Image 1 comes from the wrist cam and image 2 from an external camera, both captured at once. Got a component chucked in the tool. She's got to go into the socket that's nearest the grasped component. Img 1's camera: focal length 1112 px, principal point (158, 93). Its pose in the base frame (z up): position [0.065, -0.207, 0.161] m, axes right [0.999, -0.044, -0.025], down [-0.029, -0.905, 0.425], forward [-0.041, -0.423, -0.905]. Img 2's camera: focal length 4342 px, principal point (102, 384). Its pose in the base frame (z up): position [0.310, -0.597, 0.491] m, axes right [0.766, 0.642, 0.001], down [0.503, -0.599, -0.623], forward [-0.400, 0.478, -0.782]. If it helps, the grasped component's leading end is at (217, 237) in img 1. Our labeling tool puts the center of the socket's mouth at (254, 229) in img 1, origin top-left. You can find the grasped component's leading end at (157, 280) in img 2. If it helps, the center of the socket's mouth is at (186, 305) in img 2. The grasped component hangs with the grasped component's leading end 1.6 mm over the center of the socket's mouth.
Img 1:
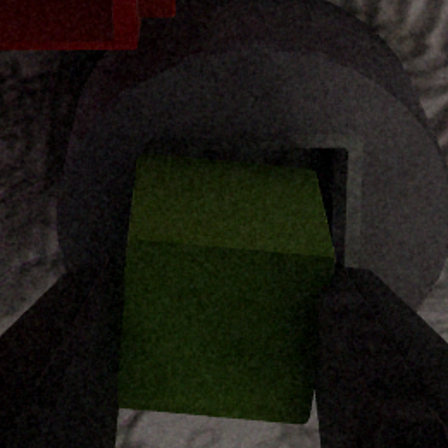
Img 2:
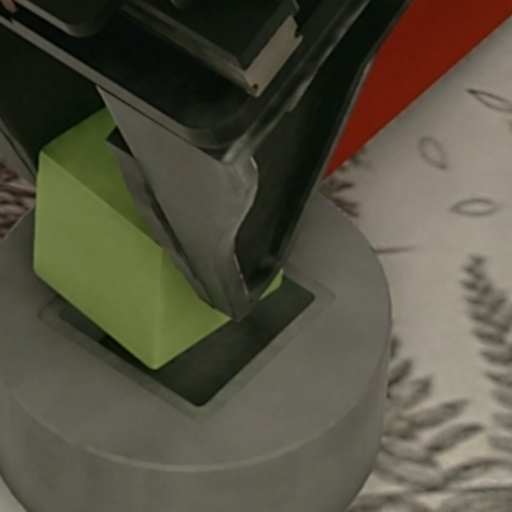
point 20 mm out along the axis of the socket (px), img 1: (262, 313)
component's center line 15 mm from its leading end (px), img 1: (219, 292)
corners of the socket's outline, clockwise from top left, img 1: (159, 152), (348, 147), (343, 302), (167, 306)
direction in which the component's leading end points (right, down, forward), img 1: [0.03, -0.37, 0.93]
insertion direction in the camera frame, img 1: [0.02, -0.42, 0.91]
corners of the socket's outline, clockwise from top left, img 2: (54, 314), (173, 205), (318, 296), (200, 409)
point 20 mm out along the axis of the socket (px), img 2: (189, 211)
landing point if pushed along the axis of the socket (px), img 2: (157, 287)
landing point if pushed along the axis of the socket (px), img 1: (217, 231)
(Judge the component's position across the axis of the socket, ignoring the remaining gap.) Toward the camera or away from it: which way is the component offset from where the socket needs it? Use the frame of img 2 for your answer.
Away
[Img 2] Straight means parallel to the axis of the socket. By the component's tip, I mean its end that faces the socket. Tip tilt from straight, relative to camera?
3° toward the camera.
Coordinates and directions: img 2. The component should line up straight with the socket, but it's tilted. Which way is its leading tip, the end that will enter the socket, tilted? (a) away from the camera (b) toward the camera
b
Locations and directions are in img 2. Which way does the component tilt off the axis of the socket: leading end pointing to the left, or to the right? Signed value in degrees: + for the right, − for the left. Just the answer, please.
-2
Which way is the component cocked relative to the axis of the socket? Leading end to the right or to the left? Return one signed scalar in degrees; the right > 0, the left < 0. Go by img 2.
-2
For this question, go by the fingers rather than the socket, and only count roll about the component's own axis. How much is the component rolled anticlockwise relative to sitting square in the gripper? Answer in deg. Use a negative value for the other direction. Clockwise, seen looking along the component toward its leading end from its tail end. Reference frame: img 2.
-6
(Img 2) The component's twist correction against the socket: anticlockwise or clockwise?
The twist correction is anticlockwise.
